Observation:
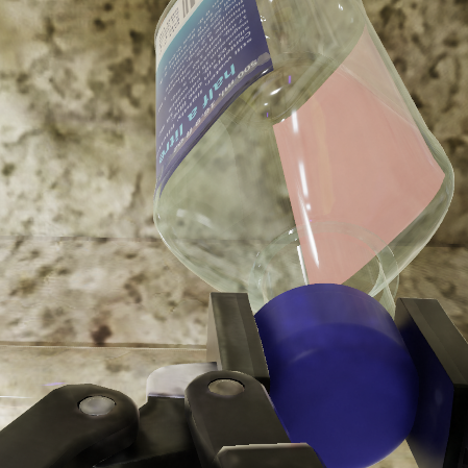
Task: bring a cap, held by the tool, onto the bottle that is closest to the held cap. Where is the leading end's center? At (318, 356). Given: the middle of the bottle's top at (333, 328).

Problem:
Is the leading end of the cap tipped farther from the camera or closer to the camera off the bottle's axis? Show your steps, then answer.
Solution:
If it were straight, the cap would be seen about 43° from end-on
It's seen about 31° from end-on
Its tail end leans 43 - 31 = 12° closer to the camera, so its leading end points farther from the camera
Final answer: farther

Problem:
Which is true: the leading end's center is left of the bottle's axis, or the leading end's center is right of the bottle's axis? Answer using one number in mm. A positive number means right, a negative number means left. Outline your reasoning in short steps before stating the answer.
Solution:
Leading end at (318, 356), bottle at (333, 328)
Gap along the axis ≈ 7.3 mm
Pushed straight on, it lands at (312, 331)
Its miss has a component of 20.8 px left
Scale that way ≈ 5.11 px/mm
Offset = 20.8 / 5.11 = 4.1 mm
Final answer: -4.1

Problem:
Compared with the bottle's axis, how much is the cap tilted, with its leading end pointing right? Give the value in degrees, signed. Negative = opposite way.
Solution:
-3
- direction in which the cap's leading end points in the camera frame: [0.02, -0.41, 0.91]
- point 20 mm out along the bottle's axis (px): (351, 399)
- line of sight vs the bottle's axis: 41°
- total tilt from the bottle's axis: 12°
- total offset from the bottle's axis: 4.1 mm
